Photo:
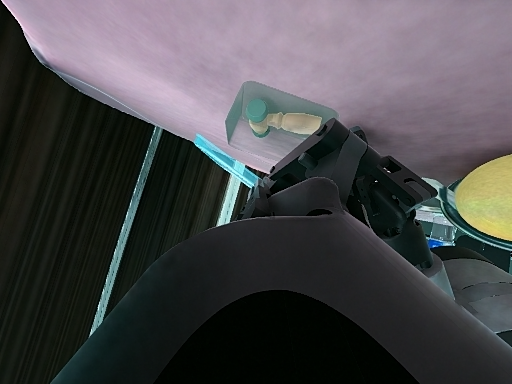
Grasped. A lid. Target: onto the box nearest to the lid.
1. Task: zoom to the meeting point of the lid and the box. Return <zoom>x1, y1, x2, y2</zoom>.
<zoom>150, 40, 390, 280</zoom>
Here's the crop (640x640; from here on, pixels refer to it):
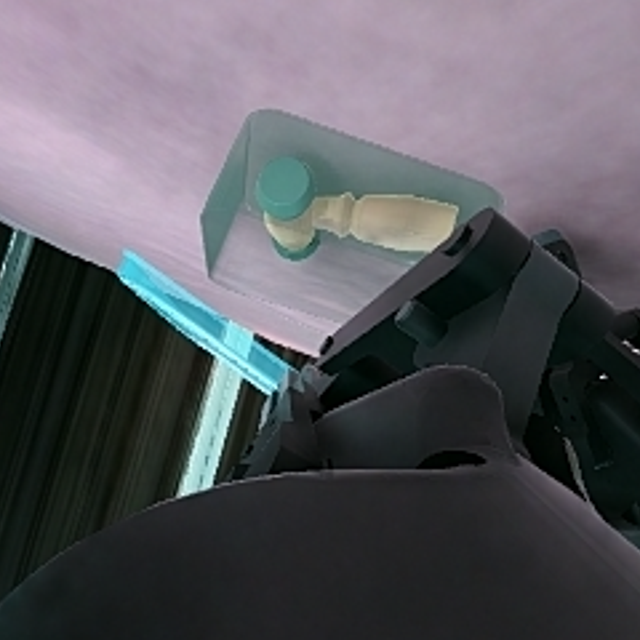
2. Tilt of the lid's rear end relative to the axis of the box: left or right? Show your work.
Leading end at [265, 363]
10 mm back along its center line: [253, 379]
If it were straight, that would be at [260, 382]
The difference has a component of 7.2 px left
At about 1.94 px/mm, that's 7.2 / 1.94 = 3.7 mm
Its rear end leans asin(3.7 / 10) = 22° that way, so its leading end points right
=> Left
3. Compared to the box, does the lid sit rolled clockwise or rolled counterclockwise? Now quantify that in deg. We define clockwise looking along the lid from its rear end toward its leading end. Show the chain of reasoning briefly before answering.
Across its leading end, its midline runs from [156, 285] to [377, 445]
Matched to the box, that would run from [150, 278] to [371, 443]
So it's rolled about 10° counterclockwise
=> 10 degrees counterclockwise
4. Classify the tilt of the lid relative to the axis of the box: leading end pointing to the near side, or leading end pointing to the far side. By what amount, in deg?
1 degree to the near side
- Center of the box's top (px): [332, 290]
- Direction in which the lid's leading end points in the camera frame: [0.59, -0.81, 0.03]
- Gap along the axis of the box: 44.1 mm
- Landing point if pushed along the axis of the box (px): [286, 282]
